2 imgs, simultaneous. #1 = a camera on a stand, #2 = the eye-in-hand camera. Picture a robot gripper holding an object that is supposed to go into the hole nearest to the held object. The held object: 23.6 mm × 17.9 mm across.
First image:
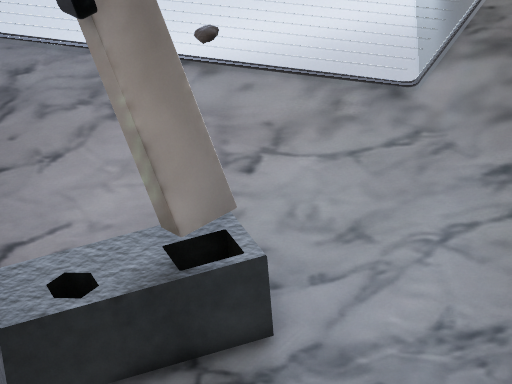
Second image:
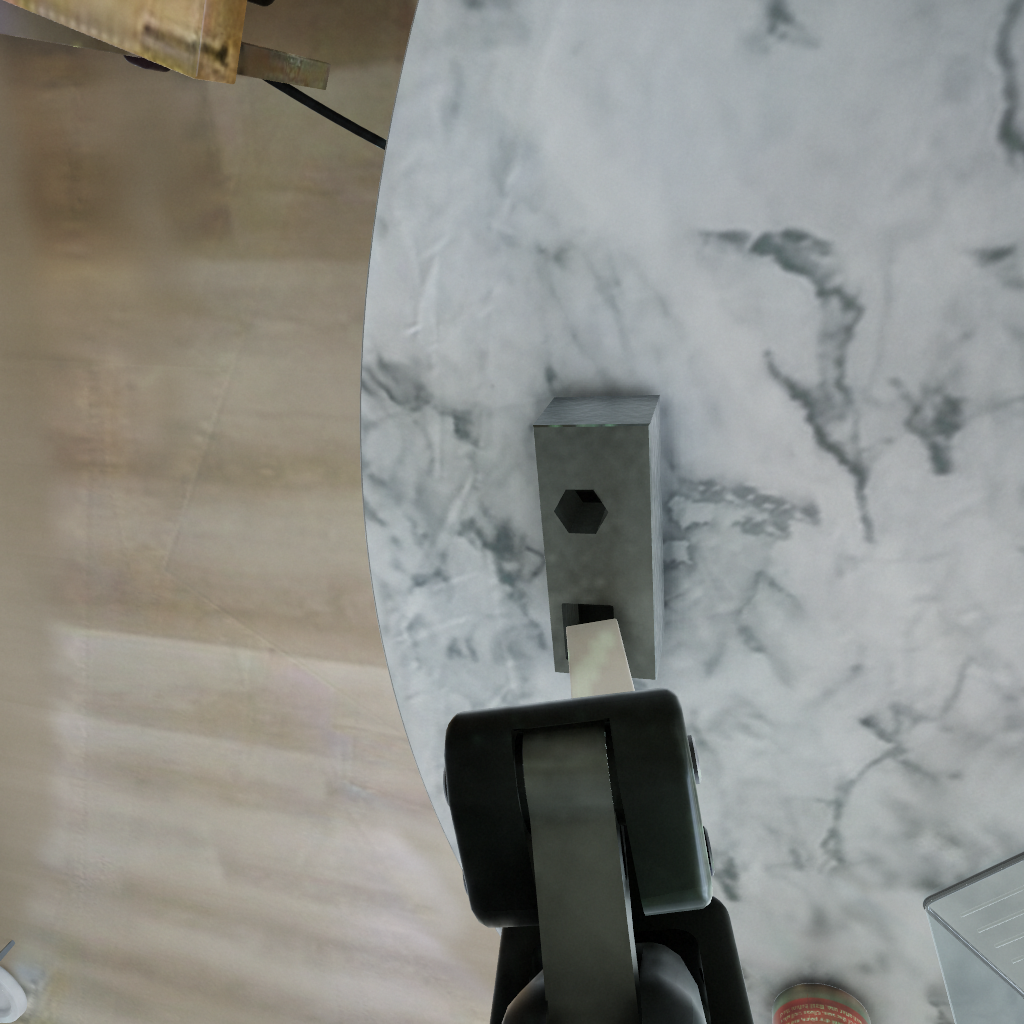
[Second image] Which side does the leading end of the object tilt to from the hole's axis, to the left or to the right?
Left

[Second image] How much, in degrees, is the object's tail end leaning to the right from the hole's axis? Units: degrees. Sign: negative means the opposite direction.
9
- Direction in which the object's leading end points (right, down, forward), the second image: [0.04, -0.21, 0.98]
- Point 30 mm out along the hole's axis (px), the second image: (573, 682)
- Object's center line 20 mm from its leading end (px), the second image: (600, 676)
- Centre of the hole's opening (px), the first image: (203, 249)

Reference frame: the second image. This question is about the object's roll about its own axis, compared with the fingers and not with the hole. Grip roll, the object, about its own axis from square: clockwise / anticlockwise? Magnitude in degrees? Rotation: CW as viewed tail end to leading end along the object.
1 degree anticlockwise
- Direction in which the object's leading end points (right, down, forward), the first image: [0.34, 0.88, 0.35]

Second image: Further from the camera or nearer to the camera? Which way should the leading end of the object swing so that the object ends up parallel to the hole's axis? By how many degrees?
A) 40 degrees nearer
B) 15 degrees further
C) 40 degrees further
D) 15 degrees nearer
D

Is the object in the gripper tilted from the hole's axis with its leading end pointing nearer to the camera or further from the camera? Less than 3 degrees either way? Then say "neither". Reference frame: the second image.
Further
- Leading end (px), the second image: (596, 653)
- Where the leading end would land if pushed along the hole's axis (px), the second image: (601, 637)
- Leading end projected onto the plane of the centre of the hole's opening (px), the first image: (202, 243)

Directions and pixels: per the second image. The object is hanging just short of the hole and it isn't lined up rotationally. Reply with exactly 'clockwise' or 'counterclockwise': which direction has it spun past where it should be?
counterclockwise
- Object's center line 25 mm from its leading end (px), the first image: (174, 155)
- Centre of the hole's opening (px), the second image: (589, 633)
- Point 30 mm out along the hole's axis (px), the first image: (195, 175)
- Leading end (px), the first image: (199, 218)

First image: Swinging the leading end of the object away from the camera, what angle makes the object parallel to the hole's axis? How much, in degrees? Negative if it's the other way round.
10

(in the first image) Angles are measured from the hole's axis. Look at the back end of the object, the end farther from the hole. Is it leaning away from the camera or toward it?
Away
